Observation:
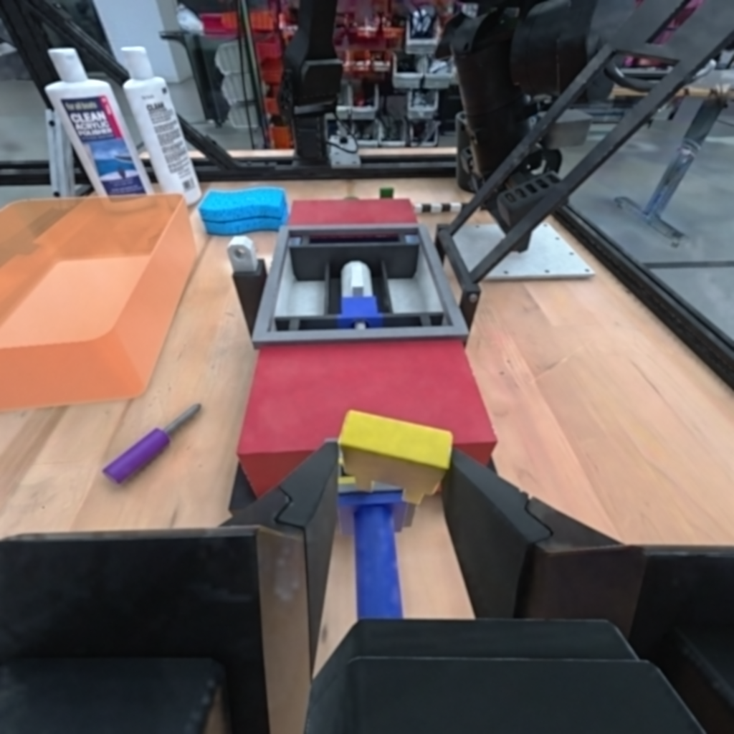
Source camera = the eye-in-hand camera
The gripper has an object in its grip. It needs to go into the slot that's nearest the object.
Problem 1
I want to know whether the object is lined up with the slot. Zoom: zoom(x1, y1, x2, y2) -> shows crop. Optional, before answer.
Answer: zoom(240, 310, 500, 570)
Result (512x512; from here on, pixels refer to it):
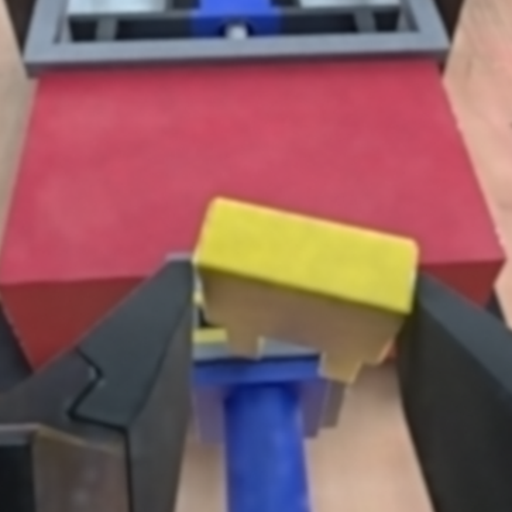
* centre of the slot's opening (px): (257, 313)
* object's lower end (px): (290, 362)
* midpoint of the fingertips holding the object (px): (293, 298)
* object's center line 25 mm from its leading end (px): (295, 327)
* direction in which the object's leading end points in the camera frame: [0.01, 0.55, 0.83]
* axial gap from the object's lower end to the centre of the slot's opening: 1.7 mm
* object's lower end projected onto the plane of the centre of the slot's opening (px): (289, 366)
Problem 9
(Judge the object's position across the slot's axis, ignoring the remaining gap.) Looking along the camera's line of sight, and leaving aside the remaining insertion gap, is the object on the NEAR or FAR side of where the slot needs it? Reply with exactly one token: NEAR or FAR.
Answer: NEAR
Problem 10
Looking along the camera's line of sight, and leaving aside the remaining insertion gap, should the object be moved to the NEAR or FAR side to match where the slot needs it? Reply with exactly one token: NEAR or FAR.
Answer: FAR
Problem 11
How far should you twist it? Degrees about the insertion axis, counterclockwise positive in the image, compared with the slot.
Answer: +17
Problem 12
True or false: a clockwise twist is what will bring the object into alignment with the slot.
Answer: False
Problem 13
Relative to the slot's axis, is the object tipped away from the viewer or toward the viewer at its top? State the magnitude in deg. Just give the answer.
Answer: 11° toward
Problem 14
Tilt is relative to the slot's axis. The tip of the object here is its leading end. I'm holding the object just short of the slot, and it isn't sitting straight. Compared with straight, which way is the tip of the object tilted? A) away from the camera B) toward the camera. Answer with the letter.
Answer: A
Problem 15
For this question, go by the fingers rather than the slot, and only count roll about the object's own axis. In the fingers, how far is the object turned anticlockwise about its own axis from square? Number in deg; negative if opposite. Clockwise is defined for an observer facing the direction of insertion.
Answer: -13
